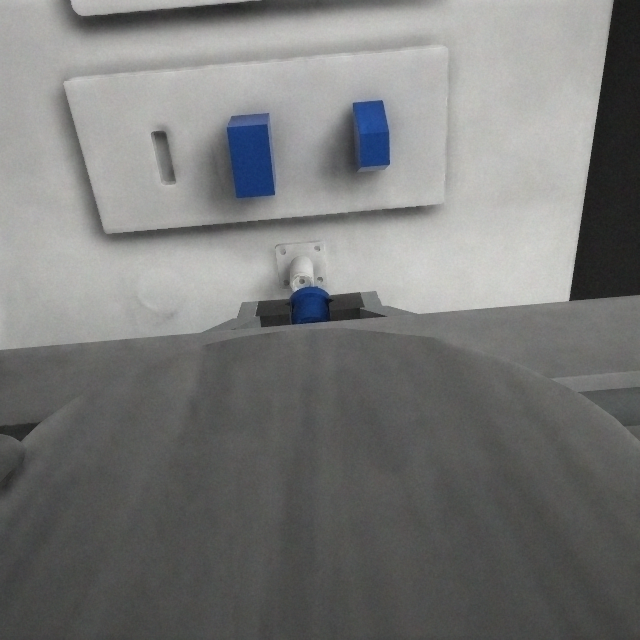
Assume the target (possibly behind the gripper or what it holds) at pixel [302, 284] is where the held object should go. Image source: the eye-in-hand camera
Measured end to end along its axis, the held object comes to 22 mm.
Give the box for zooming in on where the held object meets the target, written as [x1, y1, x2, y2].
[270, 240, 380, 350]
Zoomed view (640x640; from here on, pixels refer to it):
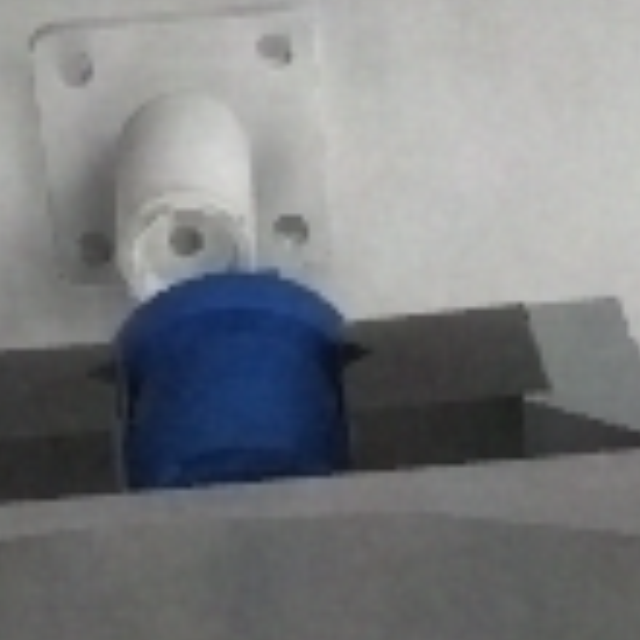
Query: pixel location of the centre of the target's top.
x=186, y=258
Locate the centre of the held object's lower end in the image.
x=233, y=370
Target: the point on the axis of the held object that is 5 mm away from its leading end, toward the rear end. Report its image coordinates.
x=237, y=429
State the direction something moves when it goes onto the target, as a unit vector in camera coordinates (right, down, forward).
[-0.04, -0.50, 0.86]
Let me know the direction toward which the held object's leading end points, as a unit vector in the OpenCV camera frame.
[-0.05, -0.63, 0.78]
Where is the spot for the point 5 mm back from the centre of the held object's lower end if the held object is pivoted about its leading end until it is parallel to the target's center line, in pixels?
x=236, y=416
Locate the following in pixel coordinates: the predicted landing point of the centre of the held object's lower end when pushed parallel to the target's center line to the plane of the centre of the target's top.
x=224, y=192
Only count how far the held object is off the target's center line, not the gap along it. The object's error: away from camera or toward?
Toward the camera.
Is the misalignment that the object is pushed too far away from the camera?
No
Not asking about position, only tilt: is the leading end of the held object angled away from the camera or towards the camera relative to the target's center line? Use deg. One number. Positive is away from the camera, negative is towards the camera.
-9
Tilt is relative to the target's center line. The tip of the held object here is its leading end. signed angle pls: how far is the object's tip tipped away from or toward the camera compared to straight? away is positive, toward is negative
-9°
